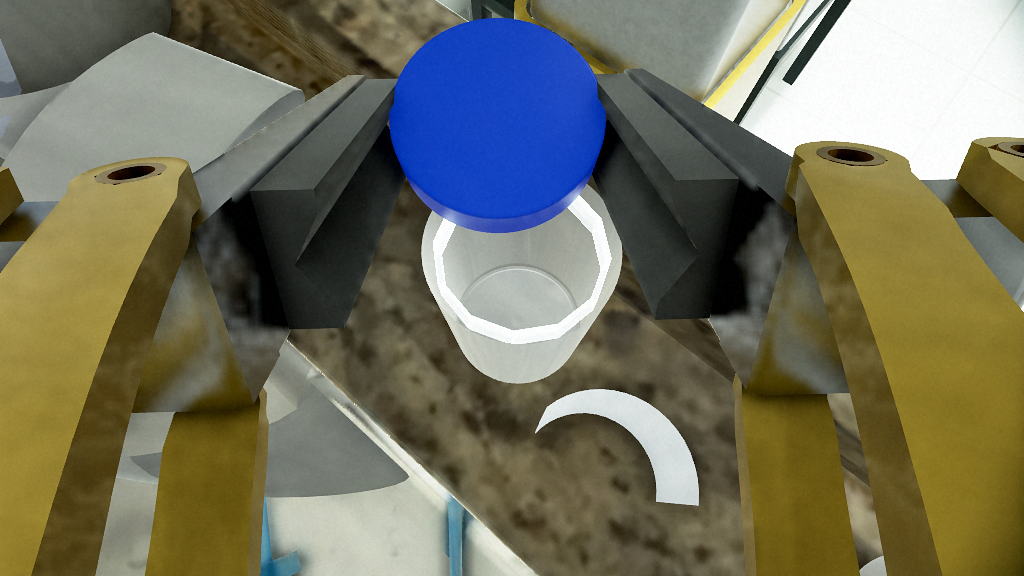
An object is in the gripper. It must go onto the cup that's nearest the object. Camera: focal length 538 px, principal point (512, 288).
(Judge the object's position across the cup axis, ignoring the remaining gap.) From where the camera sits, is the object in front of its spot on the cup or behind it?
behind

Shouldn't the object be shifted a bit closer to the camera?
Yes

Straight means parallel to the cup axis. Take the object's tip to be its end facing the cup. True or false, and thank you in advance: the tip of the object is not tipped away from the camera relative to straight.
False

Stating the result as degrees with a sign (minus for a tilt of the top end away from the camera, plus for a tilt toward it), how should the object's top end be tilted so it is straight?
-10°
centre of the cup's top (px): (521, 250)
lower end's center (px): (498, 136)
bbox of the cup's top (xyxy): [434, 174, 610, 335]
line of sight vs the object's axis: 26 degrees
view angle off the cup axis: 25 degrees
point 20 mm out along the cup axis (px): (524, 205)
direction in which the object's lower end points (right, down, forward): [-0.01, 0.18, 0.98]
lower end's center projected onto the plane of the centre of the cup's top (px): (498, 153)
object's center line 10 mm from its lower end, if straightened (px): (497, 106)
